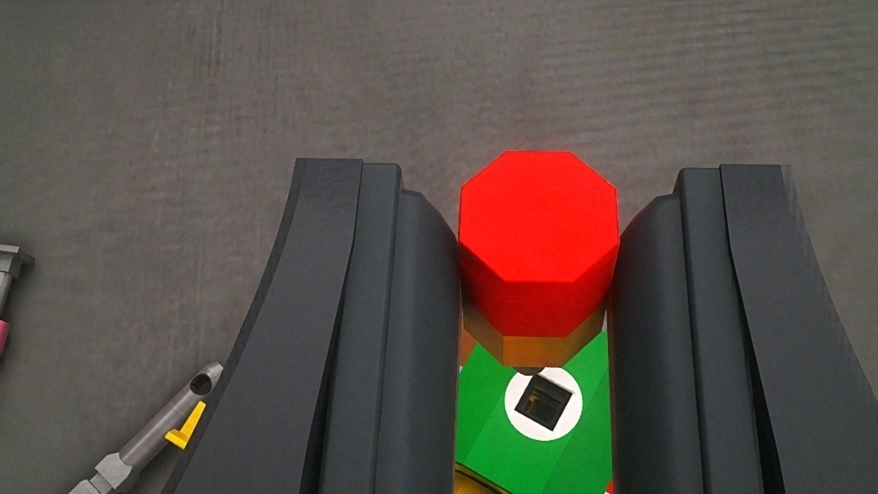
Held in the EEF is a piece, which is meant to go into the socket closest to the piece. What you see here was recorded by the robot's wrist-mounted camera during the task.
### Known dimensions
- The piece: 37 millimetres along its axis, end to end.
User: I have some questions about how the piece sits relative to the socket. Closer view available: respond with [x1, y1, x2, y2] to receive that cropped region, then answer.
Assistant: [380, 184, 690, 494]
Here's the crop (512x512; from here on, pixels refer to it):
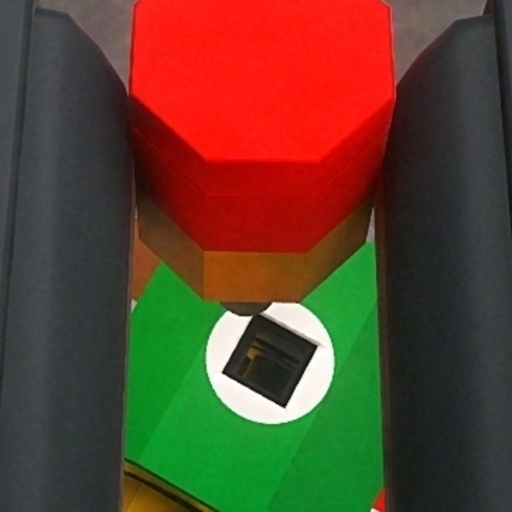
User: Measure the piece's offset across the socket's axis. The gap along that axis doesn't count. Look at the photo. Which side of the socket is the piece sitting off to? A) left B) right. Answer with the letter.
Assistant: A
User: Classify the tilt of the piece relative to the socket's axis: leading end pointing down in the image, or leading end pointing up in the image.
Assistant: Down
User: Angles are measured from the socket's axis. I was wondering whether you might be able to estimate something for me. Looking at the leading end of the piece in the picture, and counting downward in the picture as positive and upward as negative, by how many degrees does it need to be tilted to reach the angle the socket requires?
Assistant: -11°
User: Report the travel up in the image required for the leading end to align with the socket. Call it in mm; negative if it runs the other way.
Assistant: 2
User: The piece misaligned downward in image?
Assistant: Yes
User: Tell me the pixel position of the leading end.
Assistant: (245, 297)
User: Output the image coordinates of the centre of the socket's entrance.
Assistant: (270, 358)
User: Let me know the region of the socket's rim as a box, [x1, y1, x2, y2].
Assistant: [225, 314, 314, 404]
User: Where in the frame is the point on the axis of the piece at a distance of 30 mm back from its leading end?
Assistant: (257, 106)
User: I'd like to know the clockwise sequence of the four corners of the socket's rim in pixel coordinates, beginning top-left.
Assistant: (257, 314), (314, 346), (283, 404), (225, 371)
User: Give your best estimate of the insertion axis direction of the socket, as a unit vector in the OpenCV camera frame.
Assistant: [0.06, 0.35, 0.93]
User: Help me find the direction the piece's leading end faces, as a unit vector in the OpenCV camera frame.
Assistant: [0.05, 0.52, 0.85]
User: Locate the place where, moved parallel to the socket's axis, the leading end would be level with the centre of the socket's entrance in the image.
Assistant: (236, 375)
